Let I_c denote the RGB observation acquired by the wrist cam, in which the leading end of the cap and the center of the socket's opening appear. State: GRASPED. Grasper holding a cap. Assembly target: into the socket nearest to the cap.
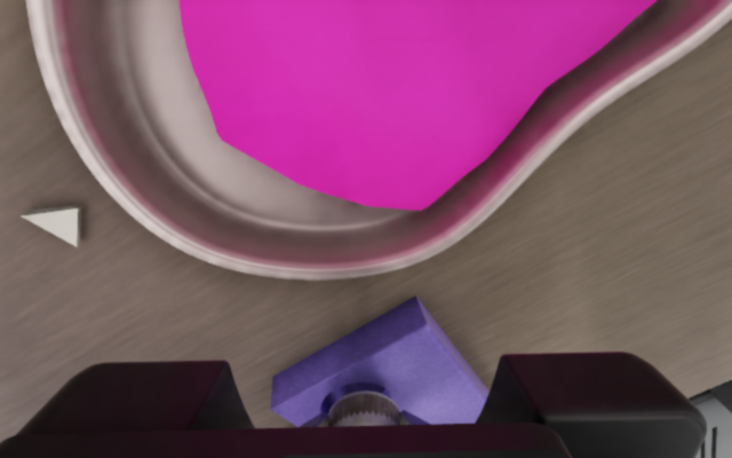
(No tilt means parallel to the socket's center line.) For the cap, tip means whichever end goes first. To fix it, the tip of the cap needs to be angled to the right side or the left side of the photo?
It needs to be angled to the left side.
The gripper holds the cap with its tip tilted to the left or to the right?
The tip is tilted to the right.
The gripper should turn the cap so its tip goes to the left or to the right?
So the tip goes to the left.
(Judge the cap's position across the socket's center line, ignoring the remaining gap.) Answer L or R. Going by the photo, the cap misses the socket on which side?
R
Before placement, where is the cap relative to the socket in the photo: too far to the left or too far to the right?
It's too far to the right.
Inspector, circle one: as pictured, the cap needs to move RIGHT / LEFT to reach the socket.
Left
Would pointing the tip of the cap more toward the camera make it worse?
No
